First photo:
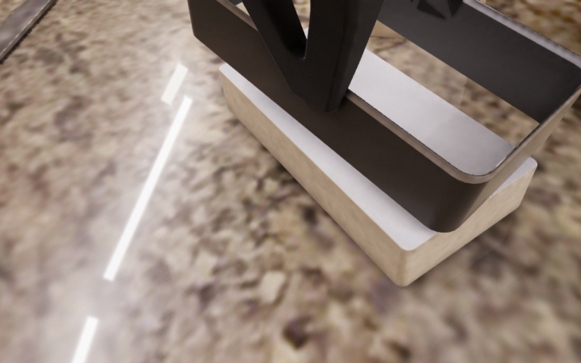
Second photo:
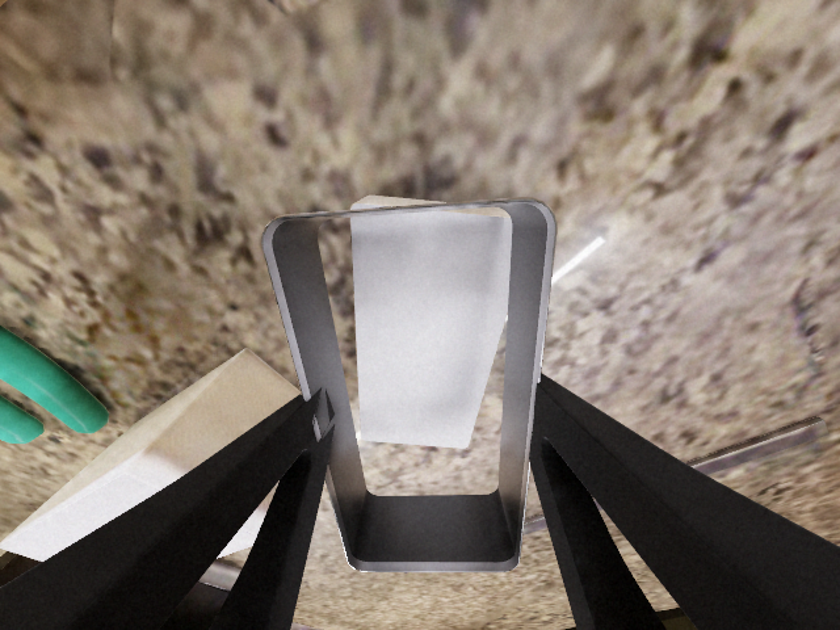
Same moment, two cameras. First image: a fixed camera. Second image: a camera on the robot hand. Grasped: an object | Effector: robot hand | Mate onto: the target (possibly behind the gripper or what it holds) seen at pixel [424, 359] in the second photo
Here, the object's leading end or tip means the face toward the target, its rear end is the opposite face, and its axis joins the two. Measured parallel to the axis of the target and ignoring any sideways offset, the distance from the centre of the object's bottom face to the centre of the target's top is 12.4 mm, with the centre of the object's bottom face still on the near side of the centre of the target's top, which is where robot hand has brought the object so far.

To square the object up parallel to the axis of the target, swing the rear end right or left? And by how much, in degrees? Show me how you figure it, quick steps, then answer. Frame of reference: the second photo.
Leading end at [423, 384]
20 mm back along its center line: [422, 432]
If it were straight, that would be at [422, 441]
The difference has a component of 0.5 px left
At about 3.98 px/mm, that's 0.5 / 3.98 = 0.1 mm
Its rear end leans asin(0.1 / 20) = 0° that way
So: 0°
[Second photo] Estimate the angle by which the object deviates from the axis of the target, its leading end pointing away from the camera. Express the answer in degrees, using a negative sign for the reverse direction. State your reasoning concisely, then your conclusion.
Leading end at [423, 384]
20 mm back along its center line: [422, 432]
If it were straight, that would be at [422, 441]
The difference has a component of 8.2 px closer to the camera
At about 2.5 px/mm, that's 8.2 / 2.5 = 3.3 mm
Its rear end leans asin(3.3 / 20) = 9° that way, so its leading end points farther from the camera
So: 9
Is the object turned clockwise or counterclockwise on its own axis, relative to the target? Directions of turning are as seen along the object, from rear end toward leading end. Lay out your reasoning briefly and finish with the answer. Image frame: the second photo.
Across its leading end, its midline runs from [344, 386] to [506, 381]
Matched to the target, that would run from [343, 375] to [504, 392]
So it's rolled about 9° counterclockwise
So: counterclockwise
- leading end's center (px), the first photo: [356, 76]
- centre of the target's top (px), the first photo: [355, 108]
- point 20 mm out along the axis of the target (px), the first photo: [356, 55]
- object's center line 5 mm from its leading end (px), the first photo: [359, 64]
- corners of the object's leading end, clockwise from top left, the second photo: [310, 216], [516, 201], [499, 495], [366, 496]
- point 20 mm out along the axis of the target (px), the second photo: [423, 403]
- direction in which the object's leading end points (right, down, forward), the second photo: [0.03, -0.35, 0.93]
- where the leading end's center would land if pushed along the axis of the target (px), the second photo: [424, 359]
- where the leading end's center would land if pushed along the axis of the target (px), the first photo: [356, 108]
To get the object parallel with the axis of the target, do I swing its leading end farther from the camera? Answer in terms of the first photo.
no
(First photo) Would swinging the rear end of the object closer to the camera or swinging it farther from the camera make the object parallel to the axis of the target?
farther
